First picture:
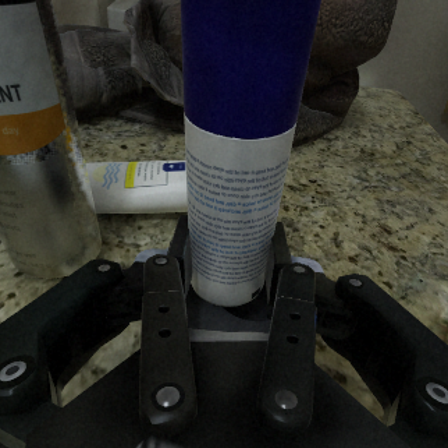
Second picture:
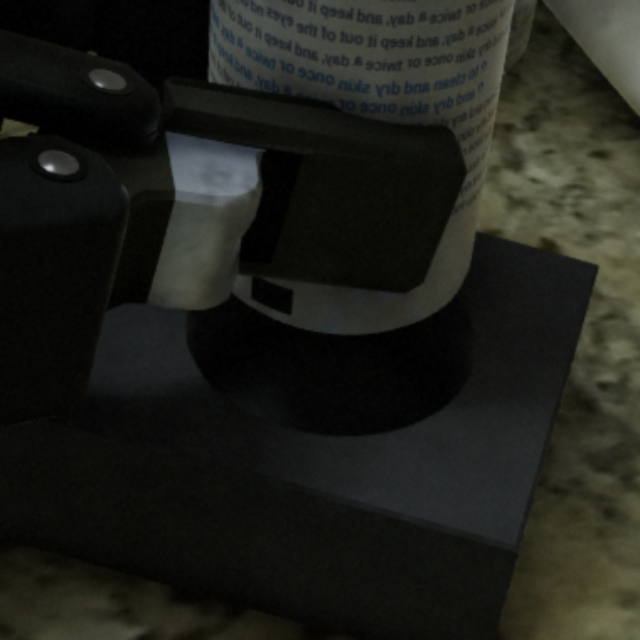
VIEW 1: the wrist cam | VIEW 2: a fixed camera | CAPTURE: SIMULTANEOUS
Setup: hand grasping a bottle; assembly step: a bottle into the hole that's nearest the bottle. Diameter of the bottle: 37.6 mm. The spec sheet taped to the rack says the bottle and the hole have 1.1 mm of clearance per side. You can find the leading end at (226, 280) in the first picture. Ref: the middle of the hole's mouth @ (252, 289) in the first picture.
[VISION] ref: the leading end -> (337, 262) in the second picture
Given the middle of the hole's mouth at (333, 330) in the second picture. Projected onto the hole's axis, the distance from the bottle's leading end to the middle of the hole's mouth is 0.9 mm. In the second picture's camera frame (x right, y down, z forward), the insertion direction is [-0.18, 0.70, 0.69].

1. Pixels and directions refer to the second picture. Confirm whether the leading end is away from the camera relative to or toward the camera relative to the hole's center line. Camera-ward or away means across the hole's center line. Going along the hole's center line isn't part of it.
Away

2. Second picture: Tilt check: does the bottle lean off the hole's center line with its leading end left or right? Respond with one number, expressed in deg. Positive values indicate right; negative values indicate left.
1

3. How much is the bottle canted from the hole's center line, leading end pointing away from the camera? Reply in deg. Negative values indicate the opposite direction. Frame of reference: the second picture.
-3

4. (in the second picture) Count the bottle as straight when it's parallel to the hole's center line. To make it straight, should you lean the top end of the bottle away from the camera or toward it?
toward
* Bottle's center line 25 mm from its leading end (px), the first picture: (229, 244)
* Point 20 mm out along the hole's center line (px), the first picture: (259, 261)
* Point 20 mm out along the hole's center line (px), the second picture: (347, 217)
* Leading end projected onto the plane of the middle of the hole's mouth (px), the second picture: (337, 266)
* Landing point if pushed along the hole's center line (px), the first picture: (226, 281)
